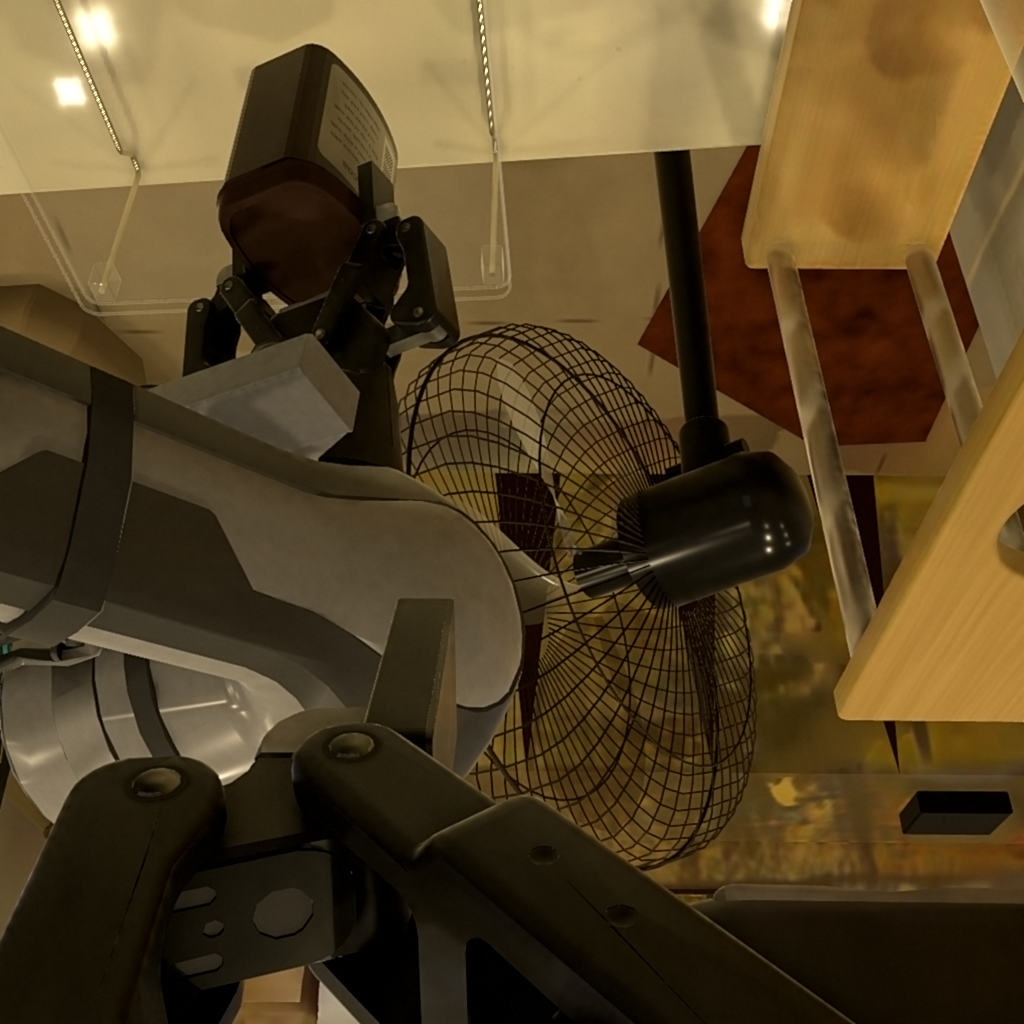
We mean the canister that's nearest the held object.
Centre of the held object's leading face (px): (313, 238)
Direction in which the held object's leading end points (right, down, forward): [-0.05, -0.86, 0.50]
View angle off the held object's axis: 46°
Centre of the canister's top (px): (306, 234)
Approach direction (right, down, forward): [0.01, -0.82, 0.58]
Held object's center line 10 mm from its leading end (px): (312, 253)
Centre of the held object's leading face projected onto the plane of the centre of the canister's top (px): (318, 207)

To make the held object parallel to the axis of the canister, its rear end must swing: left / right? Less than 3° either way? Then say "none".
Left

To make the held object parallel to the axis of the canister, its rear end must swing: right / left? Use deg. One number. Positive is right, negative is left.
-5

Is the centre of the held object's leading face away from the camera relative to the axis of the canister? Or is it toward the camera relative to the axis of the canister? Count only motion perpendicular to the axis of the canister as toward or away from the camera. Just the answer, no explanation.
Toward

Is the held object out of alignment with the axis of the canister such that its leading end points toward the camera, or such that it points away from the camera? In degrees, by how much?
Toward, 4°

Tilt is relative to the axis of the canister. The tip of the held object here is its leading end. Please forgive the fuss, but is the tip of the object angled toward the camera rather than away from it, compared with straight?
Yes
